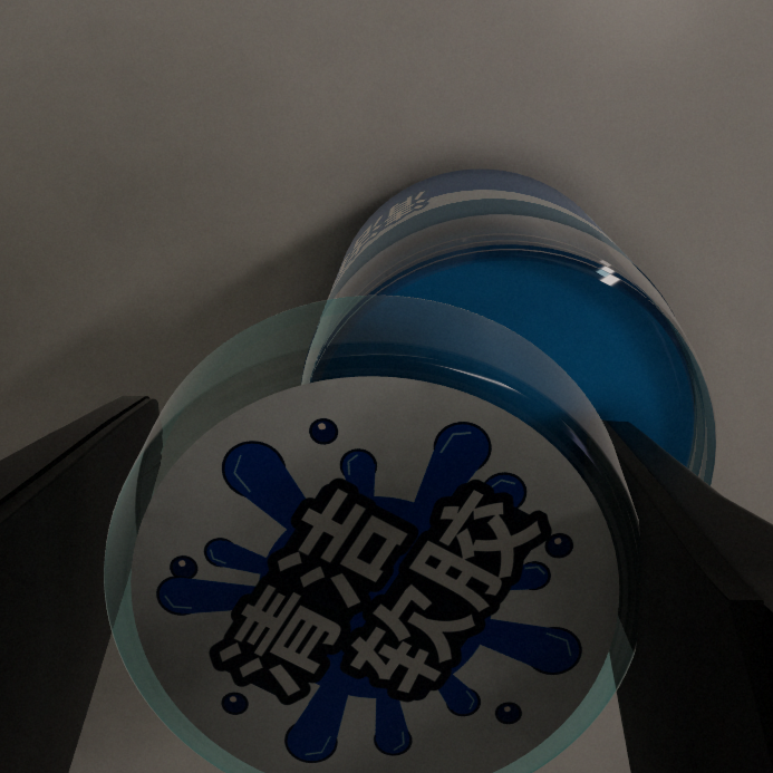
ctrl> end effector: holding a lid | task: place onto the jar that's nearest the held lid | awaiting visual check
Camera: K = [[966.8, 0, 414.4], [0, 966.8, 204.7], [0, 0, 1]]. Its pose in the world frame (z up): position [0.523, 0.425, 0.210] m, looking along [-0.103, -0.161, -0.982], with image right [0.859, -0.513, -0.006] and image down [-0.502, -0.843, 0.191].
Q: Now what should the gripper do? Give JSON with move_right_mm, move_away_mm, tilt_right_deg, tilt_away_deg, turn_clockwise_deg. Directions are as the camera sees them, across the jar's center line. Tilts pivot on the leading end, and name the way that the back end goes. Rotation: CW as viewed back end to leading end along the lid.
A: {"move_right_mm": 18.3, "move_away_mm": -1.6, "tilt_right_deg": 0, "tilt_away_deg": -4, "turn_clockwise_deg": 0}
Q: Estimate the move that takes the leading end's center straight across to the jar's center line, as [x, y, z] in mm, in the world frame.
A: [17.0, -7.0, 0.0]
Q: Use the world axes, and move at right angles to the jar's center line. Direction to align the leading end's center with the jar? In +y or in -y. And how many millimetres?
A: -y, 7.0 mm
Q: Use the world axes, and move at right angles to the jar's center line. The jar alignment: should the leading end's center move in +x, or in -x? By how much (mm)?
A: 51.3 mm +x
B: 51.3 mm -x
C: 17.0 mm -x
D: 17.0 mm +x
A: D
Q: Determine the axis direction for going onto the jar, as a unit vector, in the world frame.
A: [0.00, 0.00, -1.00]
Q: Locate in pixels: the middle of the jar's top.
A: x=506, y=454
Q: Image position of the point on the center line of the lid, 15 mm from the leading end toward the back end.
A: x=375, y=596
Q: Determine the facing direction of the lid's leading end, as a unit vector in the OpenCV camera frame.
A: [0.01, -0.26, 0.97]
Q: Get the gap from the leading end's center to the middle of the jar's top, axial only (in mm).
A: 15.4 mm
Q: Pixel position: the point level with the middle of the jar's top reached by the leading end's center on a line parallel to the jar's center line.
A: x=384, y=471
